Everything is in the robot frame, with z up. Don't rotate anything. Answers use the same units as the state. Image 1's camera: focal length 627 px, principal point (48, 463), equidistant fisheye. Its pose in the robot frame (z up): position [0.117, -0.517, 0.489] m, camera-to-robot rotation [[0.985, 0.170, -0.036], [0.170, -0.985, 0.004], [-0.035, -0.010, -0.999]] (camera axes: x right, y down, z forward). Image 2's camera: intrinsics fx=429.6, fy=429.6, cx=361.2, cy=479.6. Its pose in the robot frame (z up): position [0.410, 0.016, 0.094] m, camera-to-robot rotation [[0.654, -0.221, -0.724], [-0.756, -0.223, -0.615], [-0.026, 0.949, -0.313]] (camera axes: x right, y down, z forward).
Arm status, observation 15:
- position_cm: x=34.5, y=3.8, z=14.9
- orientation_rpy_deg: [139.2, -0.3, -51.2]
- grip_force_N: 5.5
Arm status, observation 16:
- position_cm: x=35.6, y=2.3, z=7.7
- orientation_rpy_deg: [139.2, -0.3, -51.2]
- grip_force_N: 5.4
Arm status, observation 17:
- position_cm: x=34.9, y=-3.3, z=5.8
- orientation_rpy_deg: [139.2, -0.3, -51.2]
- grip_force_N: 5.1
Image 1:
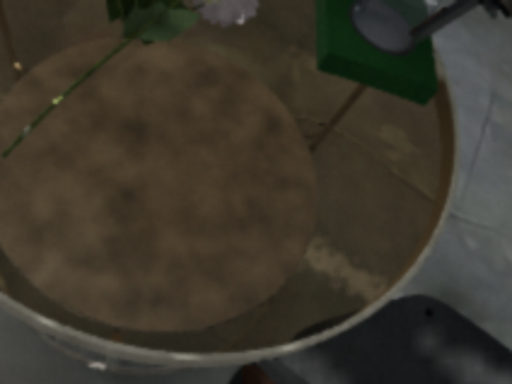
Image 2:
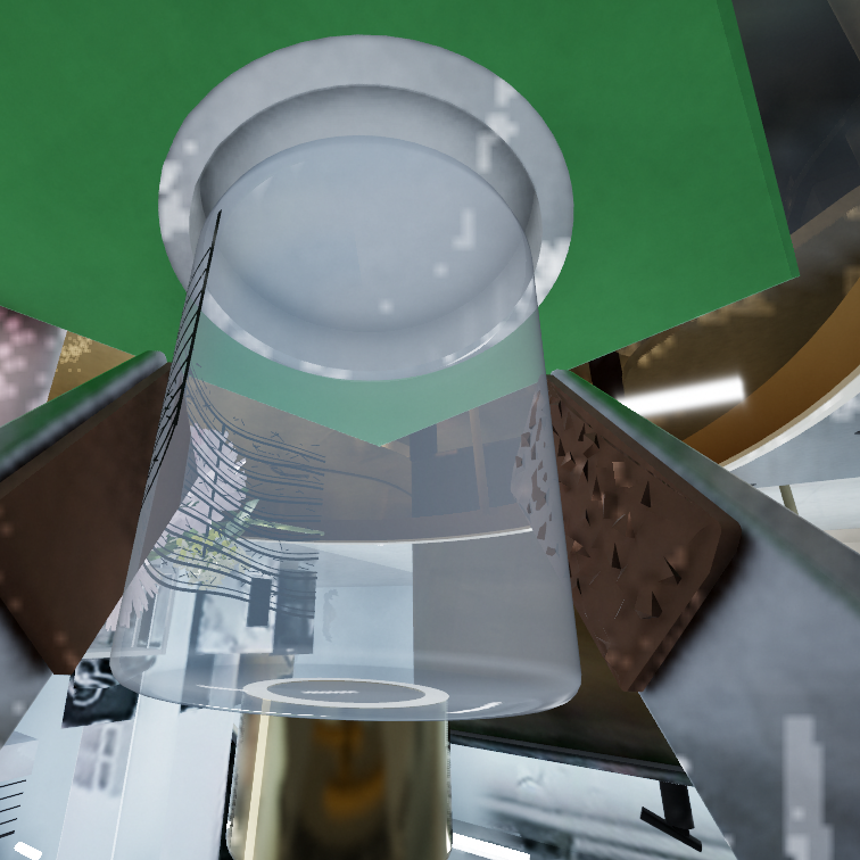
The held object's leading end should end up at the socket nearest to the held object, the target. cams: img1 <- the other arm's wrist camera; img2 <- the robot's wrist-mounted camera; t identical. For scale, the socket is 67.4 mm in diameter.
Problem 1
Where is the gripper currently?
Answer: x=34.9, y=-3.3, z=5.8
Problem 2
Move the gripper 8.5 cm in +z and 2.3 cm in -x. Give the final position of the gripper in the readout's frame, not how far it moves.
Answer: x=32.6, y=-3.3, z=14.3
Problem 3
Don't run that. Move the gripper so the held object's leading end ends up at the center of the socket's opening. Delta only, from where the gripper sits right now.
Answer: x=0.3, y=0.2, z=-0.1
